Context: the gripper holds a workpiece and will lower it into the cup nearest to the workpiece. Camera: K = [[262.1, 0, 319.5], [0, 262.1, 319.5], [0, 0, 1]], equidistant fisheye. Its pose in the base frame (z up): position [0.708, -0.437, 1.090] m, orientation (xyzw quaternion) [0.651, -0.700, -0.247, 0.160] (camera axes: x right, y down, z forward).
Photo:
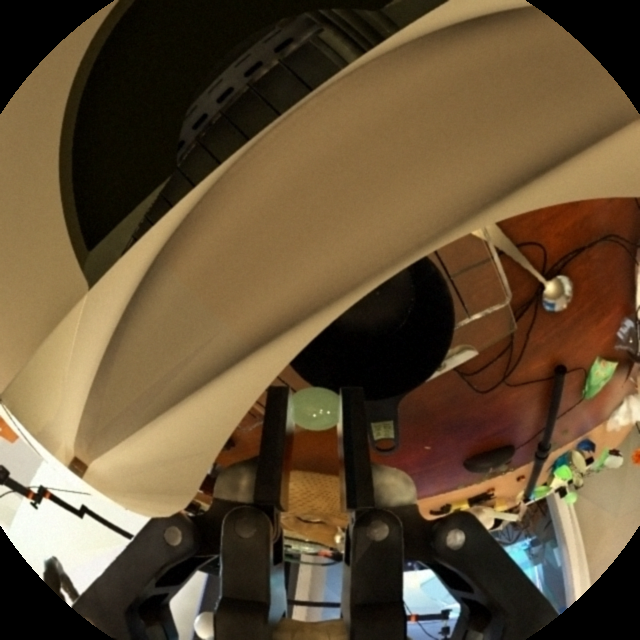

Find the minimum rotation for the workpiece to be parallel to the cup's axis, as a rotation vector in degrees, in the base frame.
[-5, -1, 0]
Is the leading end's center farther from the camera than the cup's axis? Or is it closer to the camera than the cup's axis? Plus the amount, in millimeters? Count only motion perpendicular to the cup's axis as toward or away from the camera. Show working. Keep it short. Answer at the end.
Leading end at (316, 401), cup at (366, 336)
Gap along the axis ≈ 37.2 mm
Pushed straight in, it lands at (325, 335)
Its miss has a component of 0.1 px farther from the camera
Scale that way ≈ 1.78 px/mm
Offset = 0.1 / 1.78 = 0.1 mm
Answer: 0.1 mm farther
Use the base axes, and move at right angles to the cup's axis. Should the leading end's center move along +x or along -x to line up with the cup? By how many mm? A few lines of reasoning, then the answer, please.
Move right ≈ 18.5 mm, along [-0.07, -1.00, 0.00]
Move farther from the camera ≈ -0.1 mm, along [-1.00, 0.07, 0.00]
x: 18.5 × -0.07 + -0.1 × -1.0 = -1.2 mm
Answer: 1.2 mm -x
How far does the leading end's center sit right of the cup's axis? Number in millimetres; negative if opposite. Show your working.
Leading end at (316, 401), cup at (366, 336)
Gap along the axis ≈ 37.2 mm
Pushed straight in, it lands at (325, 335)
Its miss has a component of 41.4 px left
Scale that way ≈ 2.24 px/mm
Offset = 41.4 / 2.24 = 18.5 mm
Answer: -18.5
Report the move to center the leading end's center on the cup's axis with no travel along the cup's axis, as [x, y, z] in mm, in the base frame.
[-1.2, -18.5, 0.0]
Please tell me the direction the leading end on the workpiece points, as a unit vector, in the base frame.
[-0.01, 0.09, -1.00]
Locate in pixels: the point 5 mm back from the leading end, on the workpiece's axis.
(316, 412)
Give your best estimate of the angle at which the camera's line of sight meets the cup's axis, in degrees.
37
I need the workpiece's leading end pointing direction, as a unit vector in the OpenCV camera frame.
[0.01, -0.54, 0.84]
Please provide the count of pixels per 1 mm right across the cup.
2.2
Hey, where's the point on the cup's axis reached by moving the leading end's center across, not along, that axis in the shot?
(370, 403)
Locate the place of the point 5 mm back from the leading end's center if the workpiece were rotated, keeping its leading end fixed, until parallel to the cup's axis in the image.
(314, 412)
